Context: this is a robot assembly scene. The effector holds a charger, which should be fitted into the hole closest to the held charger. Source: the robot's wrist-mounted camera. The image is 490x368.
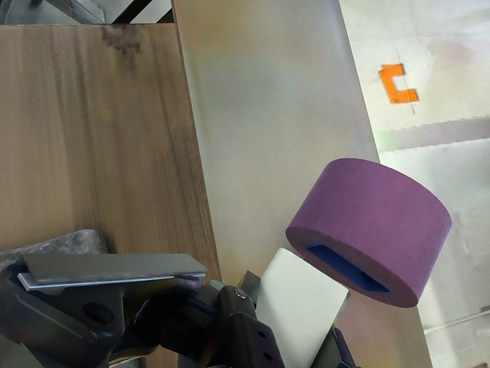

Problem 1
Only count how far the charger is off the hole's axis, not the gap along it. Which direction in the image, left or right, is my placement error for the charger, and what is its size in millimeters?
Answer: Left, 13.7 mm
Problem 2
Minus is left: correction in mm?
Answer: 13.7 mm
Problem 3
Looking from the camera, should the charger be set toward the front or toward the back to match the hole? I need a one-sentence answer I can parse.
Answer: It should be set toward the back.
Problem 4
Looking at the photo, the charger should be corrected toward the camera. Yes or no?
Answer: No
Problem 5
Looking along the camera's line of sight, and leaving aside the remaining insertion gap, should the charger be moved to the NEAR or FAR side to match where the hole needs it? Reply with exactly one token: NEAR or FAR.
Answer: FAR
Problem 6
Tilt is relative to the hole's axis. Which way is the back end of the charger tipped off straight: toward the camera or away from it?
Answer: The back end is tipped toward the camera.
